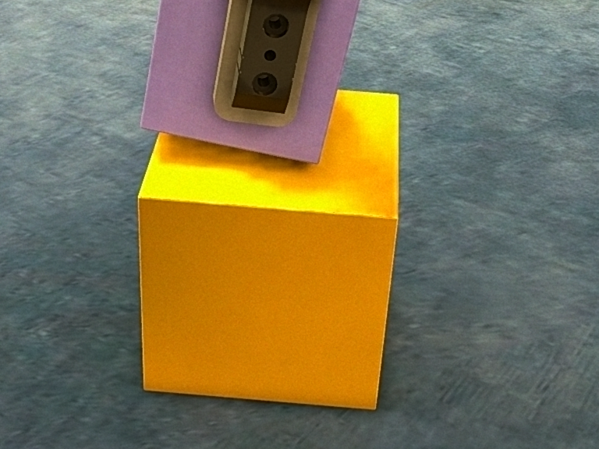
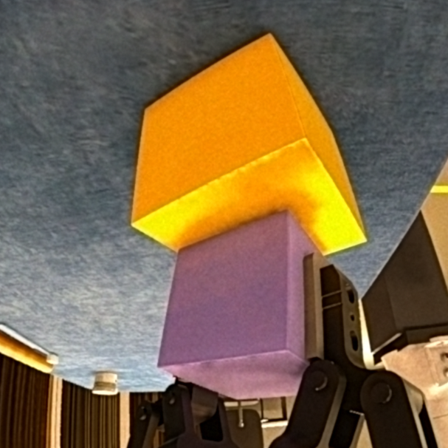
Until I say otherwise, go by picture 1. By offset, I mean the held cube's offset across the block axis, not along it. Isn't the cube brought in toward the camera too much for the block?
No
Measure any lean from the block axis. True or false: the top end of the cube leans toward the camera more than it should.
False
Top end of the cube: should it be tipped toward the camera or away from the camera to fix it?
toward
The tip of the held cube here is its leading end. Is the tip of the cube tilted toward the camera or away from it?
toward
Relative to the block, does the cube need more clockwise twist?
Yes.
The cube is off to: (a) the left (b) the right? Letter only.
a
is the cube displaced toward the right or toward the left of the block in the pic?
toward the left
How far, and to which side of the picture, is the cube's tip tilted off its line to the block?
9° to the left
